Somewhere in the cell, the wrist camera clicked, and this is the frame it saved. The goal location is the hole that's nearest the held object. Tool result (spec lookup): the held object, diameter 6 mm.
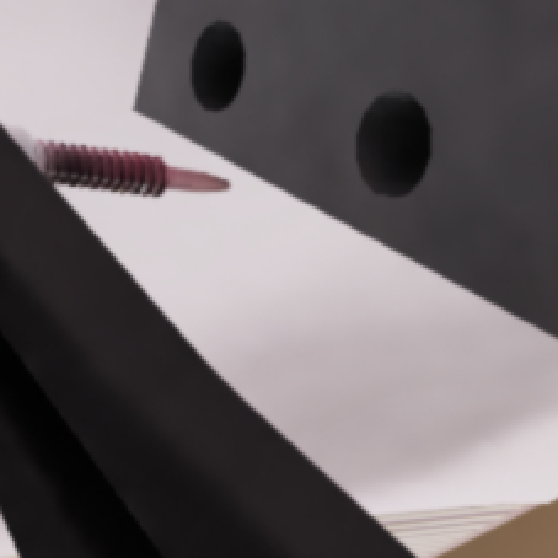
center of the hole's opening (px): (392, 144)
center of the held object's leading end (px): (230, 186)
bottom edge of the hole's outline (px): (389, 199)
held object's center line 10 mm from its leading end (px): (141, 174)
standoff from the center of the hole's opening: 15 mm
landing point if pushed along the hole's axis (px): (354, 193)
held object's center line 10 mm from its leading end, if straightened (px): (141, 180)
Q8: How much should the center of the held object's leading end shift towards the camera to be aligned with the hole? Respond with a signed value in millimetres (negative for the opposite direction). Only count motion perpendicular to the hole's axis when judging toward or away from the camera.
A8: 5
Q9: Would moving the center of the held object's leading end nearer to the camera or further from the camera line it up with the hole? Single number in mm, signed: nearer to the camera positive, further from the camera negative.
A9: 5
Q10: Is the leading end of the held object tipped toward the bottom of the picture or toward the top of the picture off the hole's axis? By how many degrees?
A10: 3° down
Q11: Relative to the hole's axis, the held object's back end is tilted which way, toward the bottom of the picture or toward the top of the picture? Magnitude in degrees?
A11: 3° up
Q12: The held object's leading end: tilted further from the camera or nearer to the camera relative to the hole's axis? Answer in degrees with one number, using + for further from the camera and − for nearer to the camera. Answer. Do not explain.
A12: -1
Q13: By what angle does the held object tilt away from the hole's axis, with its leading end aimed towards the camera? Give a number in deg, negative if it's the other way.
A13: 1
